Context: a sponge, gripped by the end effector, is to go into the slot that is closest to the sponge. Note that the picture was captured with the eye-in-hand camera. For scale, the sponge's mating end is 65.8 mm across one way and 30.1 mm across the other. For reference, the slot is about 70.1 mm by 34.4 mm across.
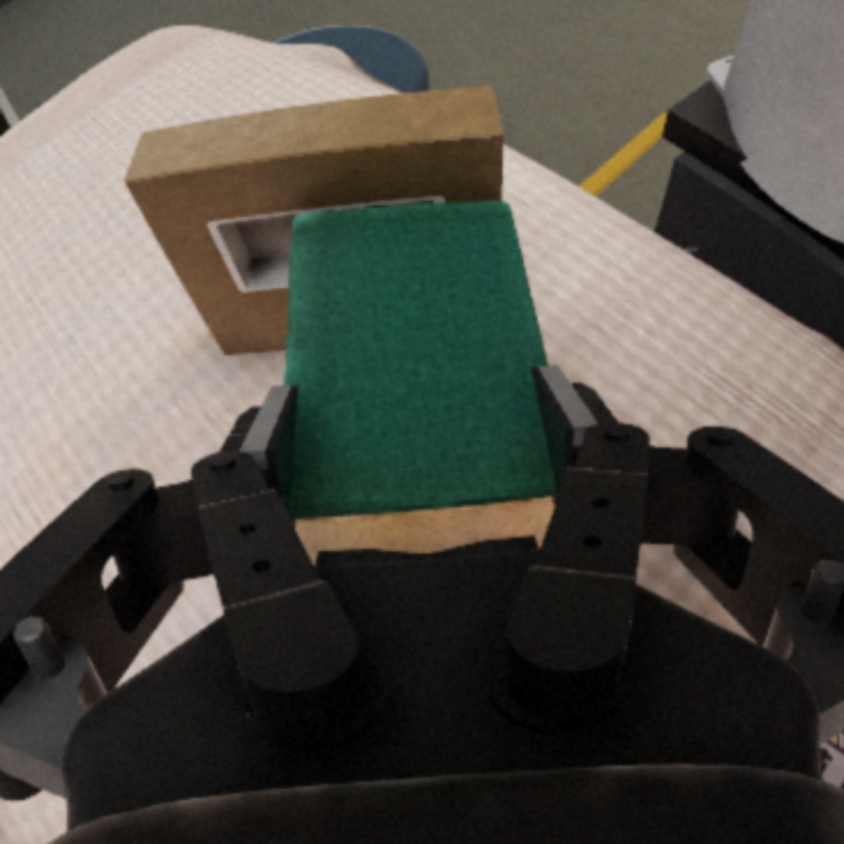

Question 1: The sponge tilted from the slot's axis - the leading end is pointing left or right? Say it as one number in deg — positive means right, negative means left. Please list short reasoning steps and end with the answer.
Leading end at (403, 240)
50 mm back along its center line: (412, 364)
If it were straight, that would be at (410, 377)
The difference has a component of 1.5 px right
At about 3.72 px/mm, that's 1.5 / 3.72 = 0.4 mm
Its rear end leans asin(0.4 / 50) = 0° that way
Answer: 0

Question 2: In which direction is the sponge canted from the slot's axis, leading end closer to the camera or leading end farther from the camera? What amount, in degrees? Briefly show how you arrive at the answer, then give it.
Leading end at (403, 240)
50 mm back along its center line: (412, 364)
If it were straight, that would be at (410, 377)
The difference has a component of 11.4 px closer to the camera
At about 1.9 px/mm, that's 11.4 / 1.9 = 6.0 mm
Its rear end leans asin(6.0 / 50) = 7° that way, so its leading end points farther from the camera
Answer: 7 degrees farther

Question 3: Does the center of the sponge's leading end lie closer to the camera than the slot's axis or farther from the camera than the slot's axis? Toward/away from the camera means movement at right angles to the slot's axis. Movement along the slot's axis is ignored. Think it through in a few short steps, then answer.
Leading end at (403, 240), slot at (332, 247)
Gap along the axis ≈ 3.5 mm
Pushed straight in, it lands at (403, 232)
Its miss has a component of 14.9 px closer to the camera
Scale that way ≈ 2.07 px/mm
Offset = 14.9 / 2.07 = 7.2 mm
Answer: closer

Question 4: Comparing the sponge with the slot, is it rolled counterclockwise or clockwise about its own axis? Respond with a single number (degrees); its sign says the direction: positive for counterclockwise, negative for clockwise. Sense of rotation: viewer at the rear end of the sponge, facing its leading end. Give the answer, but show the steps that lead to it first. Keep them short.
Across its leading end, its midline runs from (302, 248) to (504, 233)
Matched to the slot, that would run from (303, 252) to (504, 229)
So it's rolled about 3° clockwise
Answer: -3

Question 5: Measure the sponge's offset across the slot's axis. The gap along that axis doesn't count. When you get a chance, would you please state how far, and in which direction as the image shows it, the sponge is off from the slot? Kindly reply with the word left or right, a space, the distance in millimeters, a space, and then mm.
right 23.1 mm

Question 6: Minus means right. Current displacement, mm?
-23.1 mm
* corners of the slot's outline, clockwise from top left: (215, 224), (435, 199), (441, 270), (245, 289)
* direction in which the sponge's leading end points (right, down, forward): [-0.05, -0.76, 0.65]
